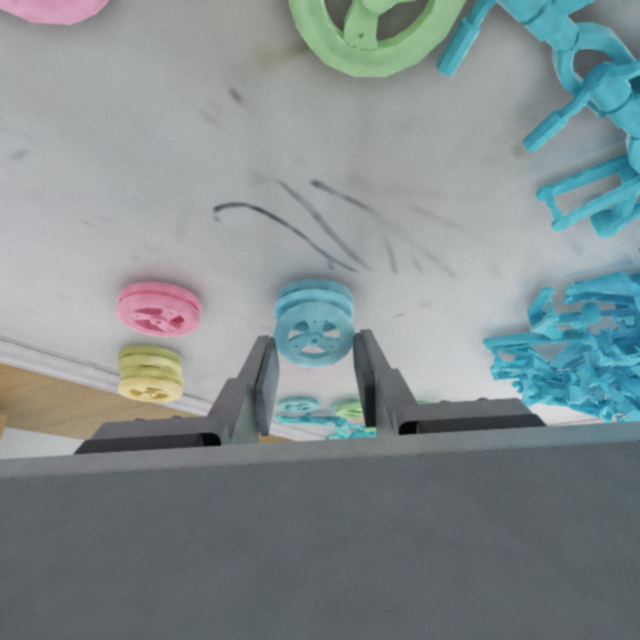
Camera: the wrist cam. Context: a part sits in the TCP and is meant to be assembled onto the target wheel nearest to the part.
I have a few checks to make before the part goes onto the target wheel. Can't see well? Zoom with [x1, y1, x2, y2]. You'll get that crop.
[230, 270, 390, 430]
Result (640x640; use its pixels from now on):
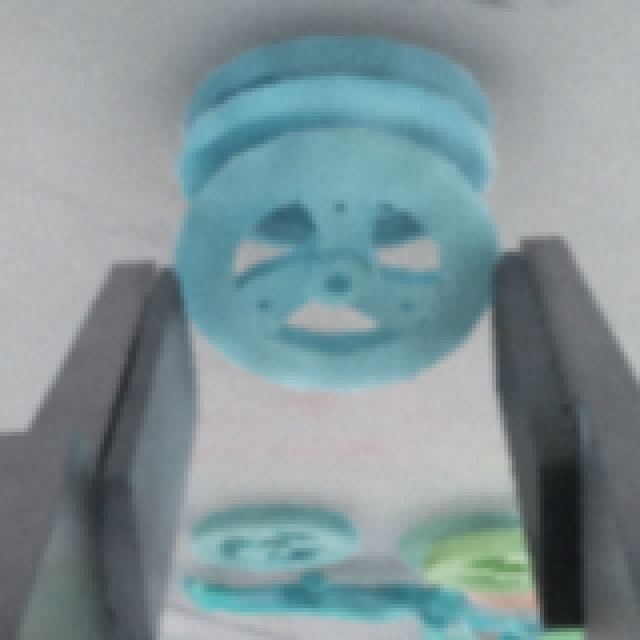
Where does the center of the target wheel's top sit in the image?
(335, 194)
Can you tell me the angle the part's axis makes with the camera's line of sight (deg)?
40
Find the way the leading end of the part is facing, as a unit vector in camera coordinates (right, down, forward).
[-0.03, -0.62, 0.79]
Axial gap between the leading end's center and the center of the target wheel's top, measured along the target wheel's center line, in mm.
5.7 mm
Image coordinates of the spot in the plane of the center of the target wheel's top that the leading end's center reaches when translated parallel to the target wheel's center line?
(336, 196)
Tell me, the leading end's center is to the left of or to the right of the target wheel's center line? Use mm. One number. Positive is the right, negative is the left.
0.0
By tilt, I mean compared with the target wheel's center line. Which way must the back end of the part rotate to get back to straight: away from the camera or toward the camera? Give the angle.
Away from the camera, 25°
